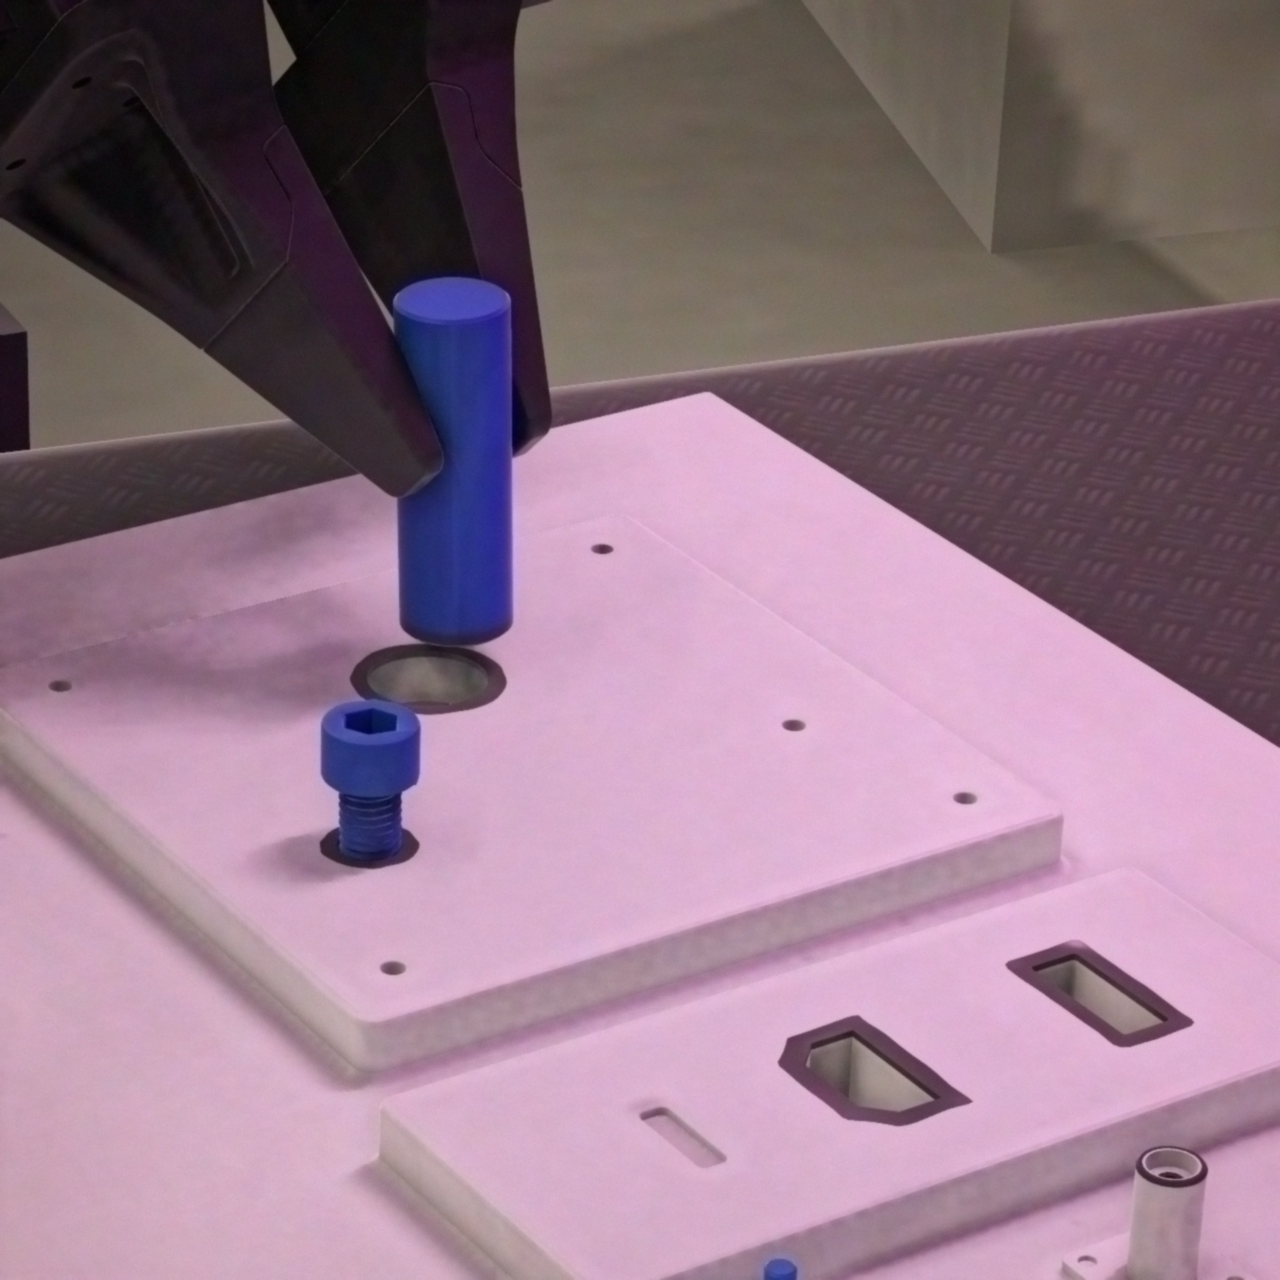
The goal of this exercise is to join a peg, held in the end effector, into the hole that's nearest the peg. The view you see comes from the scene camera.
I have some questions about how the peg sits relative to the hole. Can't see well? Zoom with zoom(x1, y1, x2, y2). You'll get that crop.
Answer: zoom(170, 140, 820, 790)
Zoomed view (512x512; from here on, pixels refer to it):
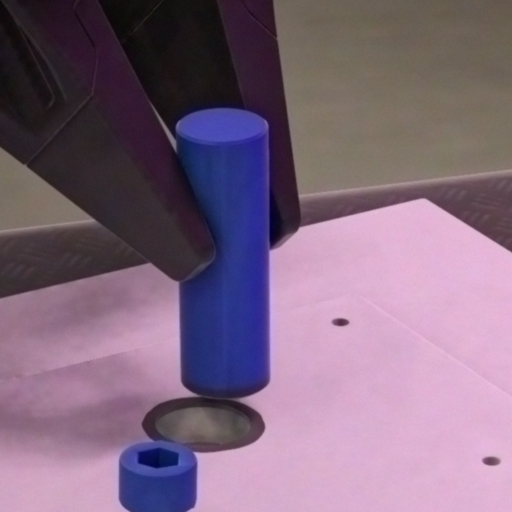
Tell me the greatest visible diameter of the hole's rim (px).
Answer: 96 px
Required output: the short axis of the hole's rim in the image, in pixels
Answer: 43 px
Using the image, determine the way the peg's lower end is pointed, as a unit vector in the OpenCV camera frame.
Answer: [-0.01, 0.89, 0.45]
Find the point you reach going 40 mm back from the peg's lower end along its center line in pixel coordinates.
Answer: [223, 175]
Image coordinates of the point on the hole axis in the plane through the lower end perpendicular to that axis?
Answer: [203, 393]
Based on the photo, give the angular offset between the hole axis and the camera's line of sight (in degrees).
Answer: 63.0°
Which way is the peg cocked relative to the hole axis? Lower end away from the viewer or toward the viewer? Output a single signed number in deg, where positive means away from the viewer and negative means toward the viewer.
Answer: 0.0
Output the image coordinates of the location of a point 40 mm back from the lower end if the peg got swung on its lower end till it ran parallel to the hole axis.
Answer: [229, 175]
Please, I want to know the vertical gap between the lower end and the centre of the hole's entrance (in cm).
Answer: 0.62 cm
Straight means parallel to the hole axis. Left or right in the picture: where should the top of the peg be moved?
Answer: Right
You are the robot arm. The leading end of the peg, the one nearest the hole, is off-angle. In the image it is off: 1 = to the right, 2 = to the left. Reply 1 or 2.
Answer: 1
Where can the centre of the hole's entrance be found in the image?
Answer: [202, 424]
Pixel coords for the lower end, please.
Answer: [225, 380]
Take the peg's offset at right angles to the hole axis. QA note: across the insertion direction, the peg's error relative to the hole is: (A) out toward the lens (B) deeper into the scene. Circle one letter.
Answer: B
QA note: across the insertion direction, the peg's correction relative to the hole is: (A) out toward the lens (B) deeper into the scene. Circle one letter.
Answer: A
